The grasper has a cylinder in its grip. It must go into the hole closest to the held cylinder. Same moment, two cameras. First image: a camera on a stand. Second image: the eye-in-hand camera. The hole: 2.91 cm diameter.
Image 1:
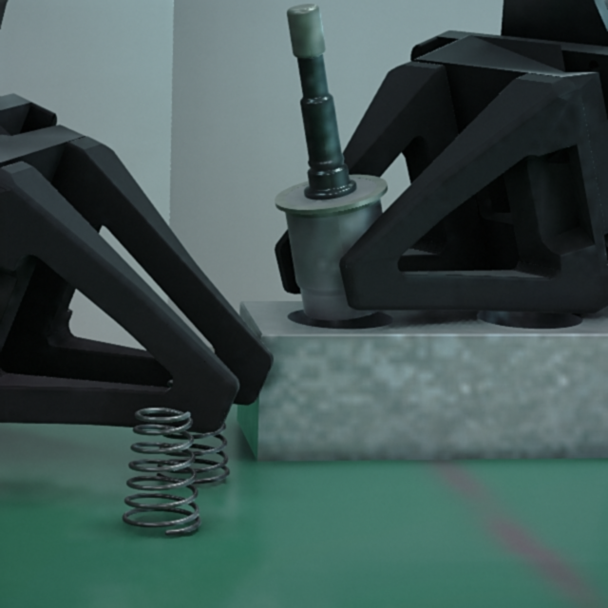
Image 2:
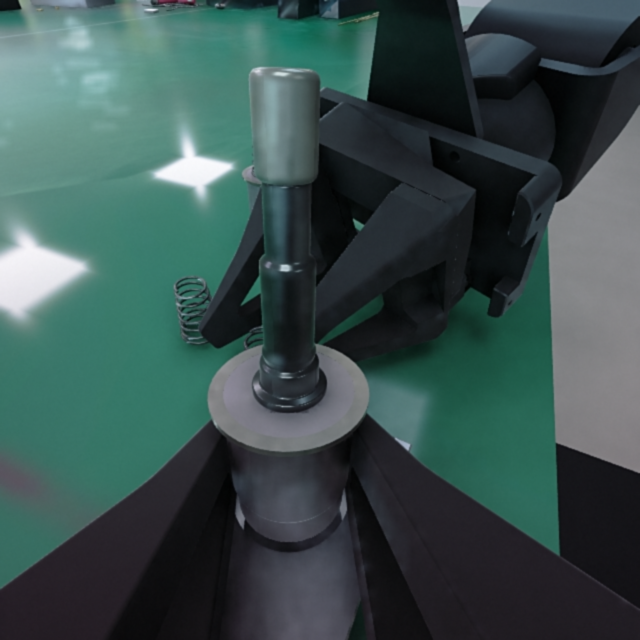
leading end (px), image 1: (348,305)
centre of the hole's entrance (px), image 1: (340,318)
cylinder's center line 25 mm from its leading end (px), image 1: (334,218)
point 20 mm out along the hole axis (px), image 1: (343,245)
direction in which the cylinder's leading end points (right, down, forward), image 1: [0.15, 0.94, 0.32]
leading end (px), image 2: (291,490)
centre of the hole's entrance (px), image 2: (291,485)
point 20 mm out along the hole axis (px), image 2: (290,447)
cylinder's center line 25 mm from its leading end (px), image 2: (290,414)
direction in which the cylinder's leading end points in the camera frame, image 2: [-0.03, 0.85, 0.52]
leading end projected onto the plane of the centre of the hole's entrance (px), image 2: (291,495)
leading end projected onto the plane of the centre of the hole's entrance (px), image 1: (347,317)
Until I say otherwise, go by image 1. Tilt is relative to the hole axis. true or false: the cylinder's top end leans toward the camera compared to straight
true
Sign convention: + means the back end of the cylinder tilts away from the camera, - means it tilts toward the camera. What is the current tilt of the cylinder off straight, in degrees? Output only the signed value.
-8
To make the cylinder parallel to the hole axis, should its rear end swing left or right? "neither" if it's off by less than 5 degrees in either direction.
right
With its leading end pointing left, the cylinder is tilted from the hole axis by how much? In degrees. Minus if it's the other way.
-10
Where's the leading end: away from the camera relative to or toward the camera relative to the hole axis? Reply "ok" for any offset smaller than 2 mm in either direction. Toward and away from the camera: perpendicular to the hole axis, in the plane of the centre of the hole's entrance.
ok
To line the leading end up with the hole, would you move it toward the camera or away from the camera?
toward
